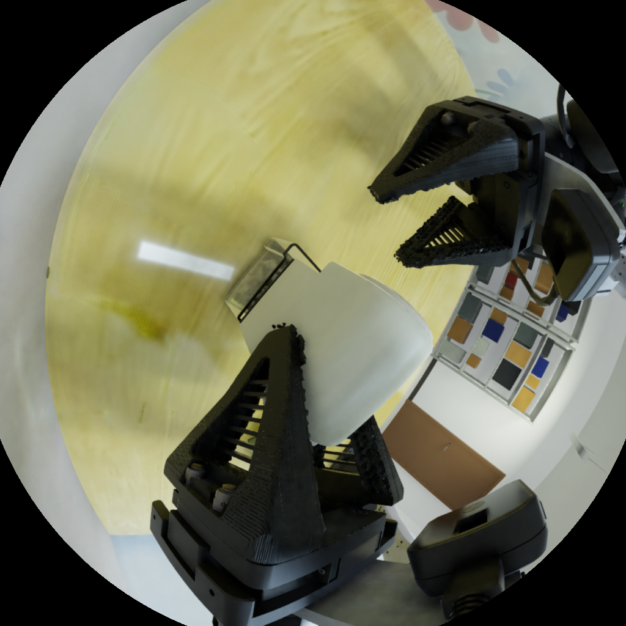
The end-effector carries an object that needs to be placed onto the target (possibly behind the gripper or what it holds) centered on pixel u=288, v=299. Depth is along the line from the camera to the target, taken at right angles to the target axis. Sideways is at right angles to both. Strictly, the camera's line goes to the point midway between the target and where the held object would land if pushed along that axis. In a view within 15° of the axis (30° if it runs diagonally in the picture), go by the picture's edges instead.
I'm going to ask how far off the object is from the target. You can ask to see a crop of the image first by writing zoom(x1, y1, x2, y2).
zoom(170, 120, 470, 420)
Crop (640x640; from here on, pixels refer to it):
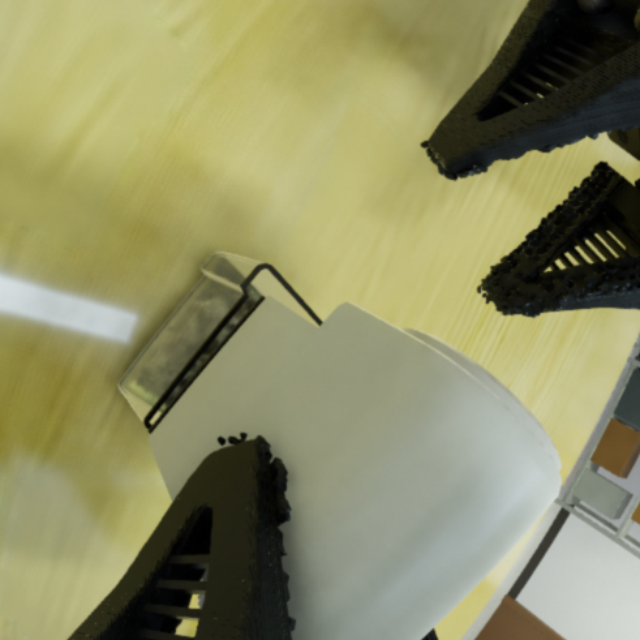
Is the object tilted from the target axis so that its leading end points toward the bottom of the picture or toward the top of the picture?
Up
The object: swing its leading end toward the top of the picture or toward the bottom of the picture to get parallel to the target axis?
Down
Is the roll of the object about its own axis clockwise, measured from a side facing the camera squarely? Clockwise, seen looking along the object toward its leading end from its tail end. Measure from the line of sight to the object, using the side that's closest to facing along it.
No
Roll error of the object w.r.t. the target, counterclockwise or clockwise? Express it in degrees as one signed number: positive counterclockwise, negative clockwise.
1
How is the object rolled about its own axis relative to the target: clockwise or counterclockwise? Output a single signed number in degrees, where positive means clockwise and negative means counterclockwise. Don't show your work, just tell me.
-1
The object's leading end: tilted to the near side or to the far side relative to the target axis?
Far side
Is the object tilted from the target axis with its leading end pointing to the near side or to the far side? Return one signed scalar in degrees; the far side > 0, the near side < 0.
6
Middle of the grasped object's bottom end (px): (263, 409)
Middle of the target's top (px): (252, 382)
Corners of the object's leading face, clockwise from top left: (264, 292), (365, 388), (263, 502), (144, 434)
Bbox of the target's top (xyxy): [133, 257, 350, 485]
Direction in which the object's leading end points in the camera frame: [-0.45, -0.45, 0.77]
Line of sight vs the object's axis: 36°
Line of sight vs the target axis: 39°
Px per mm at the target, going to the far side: 2.6
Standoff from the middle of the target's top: 8.8 mm
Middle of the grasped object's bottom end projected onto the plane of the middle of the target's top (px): (248, 396)
